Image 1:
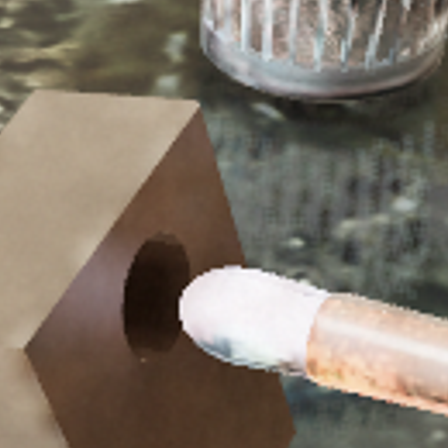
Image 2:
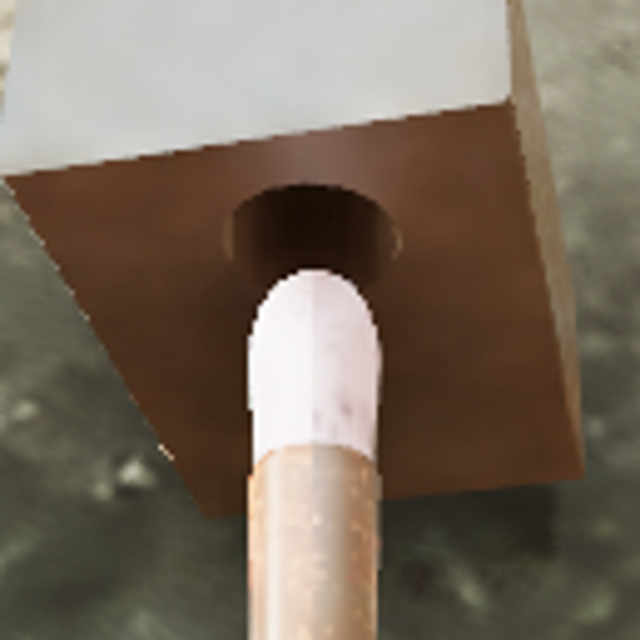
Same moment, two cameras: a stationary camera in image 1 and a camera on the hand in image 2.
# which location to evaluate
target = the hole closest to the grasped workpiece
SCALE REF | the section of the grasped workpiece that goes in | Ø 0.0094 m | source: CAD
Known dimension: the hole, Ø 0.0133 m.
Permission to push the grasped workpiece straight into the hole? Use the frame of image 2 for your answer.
No. Swing the grasped workpiece's rear end 7° toward the viewer, pivoting on its leading end. Then slide it straight in.
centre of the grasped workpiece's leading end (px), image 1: (183, 301)
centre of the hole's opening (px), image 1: (157, 297)
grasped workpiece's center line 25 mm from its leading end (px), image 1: (415, 359)
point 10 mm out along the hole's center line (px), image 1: (243, 310)
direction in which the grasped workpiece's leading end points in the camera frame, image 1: [-0.86, -0.27, 0.44]
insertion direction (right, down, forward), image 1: [-0.84, -0.18, 0.51]
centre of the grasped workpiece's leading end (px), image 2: (315, 276)
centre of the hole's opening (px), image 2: (311, 243)
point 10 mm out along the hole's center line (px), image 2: (309, 355)
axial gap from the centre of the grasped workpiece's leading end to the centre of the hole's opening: 2.9 mm
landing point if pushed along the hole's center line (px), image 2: (315, 245)
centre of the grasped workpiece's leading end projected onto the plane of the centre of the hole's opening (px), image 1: (159, 297)

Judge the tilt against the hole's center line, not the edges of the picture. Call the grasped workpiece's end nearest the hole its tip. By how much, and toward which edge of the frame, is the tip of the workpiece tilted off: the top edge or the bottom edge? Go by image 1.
5° toward the top edge

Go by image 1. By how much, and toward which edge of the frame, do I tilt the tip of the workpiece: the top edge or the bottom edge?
5° toward the bottom edge
